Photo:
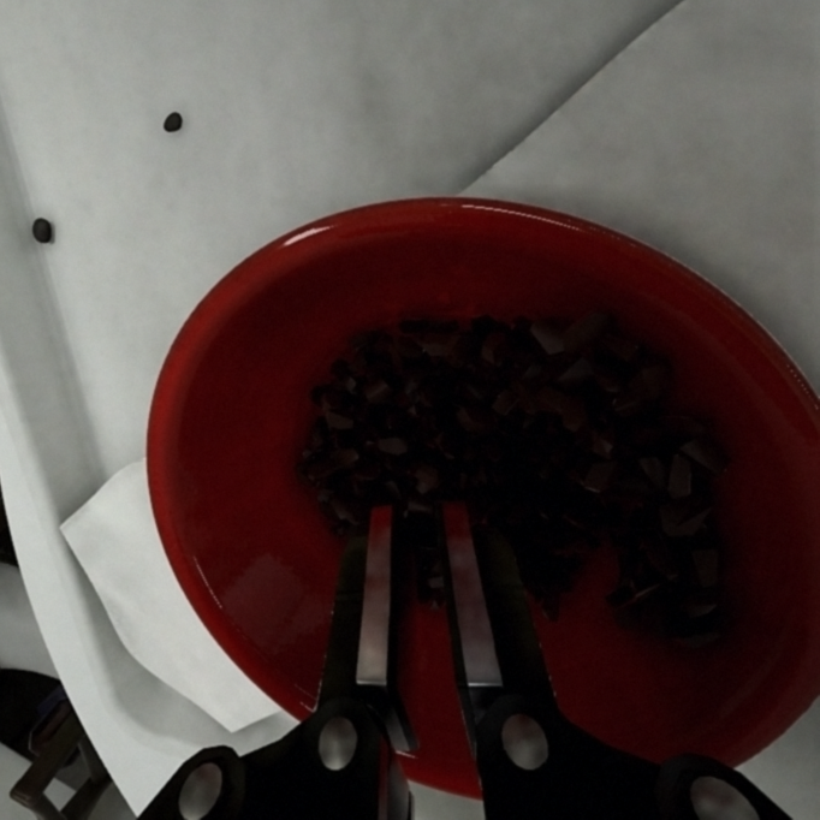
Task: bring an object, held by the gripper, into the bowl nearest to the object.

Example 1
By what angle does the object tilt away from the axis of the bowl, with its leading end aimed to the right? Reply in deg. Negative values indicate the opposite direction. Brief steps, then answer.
Leading end at (424, 524)
10 mm back along its center line: (424, 557)
If it were straight, that would be at (416, 554)
The difference has a component of 8.5 px to the right
At about 4.94 px/mm, that's 8.5 / 4.94 = 1.7 mm
Its tail end leans asin(1.7 / 10) = 10° that way, so its leading end points to the left
Final answer: -10
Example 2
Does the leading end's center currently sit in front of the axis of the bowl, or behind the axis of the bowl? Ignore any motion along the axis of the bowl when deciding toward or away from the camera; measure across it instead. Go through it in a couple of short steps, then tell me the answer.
Leading end at (424, 524), bowl at (424, 555)
Gap along the axis ≈ 2.3 mm
Pushed straight in, it lands at (425, 518)
Its miss has a component of 34.7 px toward the viewer
Scale that way ≈ 3.42 px/mm
Offset = 34.7 / 3.42 = 10.1 mm
Final answer: In front
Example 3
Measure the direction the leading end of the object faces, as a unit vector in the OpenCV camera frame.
[0.15, -0.30, 0.94]
